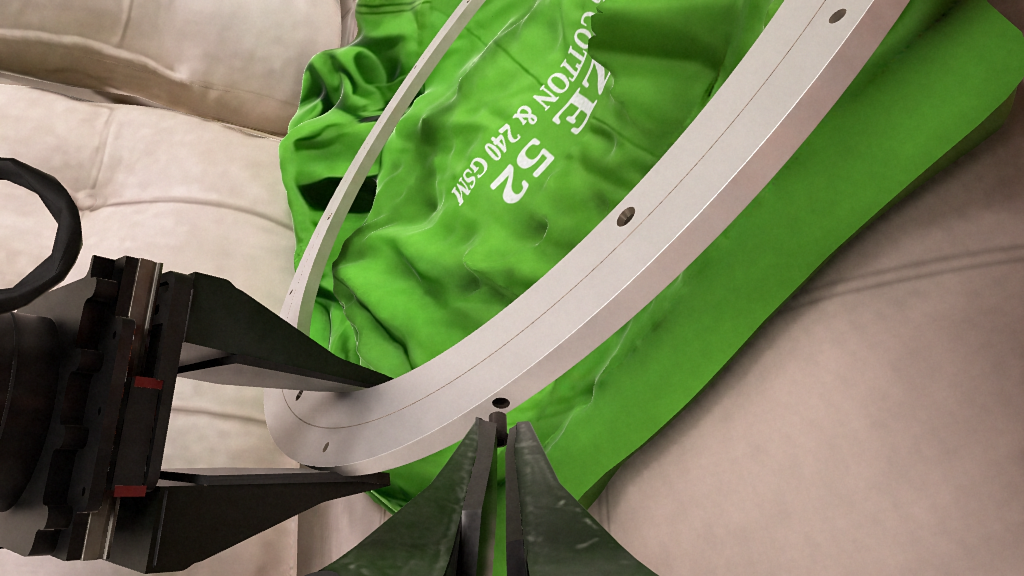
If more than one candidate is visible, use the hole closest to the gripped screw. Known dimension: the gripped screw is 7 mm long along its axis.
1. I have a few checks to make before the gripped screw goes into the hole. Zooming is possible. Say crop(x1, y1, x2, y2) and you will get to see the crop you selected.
crop(450, 340, 570, 460)
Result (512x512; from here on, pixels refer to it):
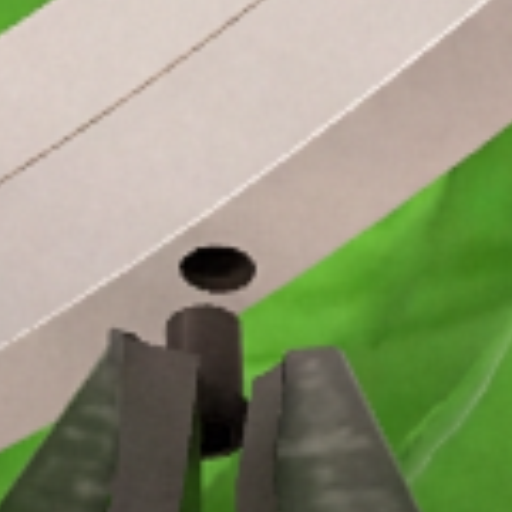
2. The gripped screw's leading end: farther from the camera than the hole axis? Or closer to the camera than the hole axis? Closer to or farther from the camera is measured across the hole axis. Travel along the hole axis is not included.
Closer
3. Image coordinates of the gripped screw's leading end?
(203, 328)
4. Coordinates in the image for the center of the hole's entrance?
(218, 269)
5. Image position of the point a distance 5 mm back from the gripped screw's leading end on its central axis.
(205, 405)
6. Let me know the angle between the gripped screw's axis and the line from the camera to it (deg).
52.6 degrees
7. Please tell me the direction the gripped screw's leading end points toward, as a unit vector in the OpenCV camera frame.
[-0.04, -0.66, 0.75]
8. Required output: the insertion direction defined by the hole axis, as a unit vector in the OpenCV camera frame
[0.02, -0.67, 0.74]
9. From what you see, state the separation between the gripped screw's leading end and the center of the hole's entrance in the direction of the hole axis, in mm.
9.1 mm
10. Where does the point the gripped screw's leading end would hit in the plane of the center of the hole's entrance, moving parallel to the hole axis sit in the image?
(209, 196)
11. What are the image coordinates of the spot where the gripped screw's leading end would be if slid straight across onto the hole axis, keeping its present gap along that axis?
(212, 401)
